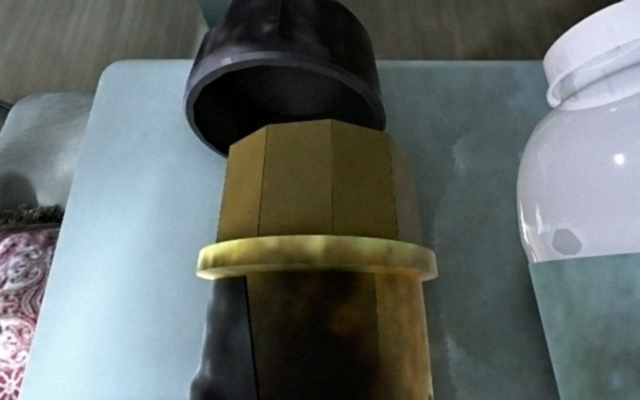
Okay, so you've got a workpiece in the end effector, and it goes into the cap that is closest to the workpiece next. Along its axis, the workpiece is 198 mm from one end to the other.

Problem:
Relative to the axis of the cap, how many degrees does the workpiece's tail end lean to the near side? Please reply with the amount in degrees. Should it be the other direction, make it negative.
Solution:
+1

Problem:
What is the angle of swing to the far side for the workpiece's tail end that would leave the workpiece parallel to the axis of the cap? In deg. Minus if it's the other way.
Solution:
+1

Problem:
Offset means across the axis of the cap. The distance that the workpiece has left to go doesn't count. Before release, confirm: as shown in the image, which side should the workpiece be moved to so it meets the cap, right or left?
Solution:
Left

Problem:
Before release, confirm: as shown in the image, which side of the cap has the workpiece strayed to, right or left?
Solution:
Right
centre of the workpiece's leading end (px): [318, 175]
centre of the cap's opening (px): [287, 135]
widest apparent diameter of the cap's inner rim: 183 px
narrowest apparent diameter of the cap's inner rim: 104 px
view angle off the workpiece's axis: 64 degrees
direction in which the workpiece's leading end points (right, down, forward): [0.01, -0.93, 0.36]
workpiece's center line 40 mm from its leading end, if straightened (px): [314, 350]
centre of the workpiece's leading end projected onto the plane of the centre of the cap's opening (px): [319, 136]
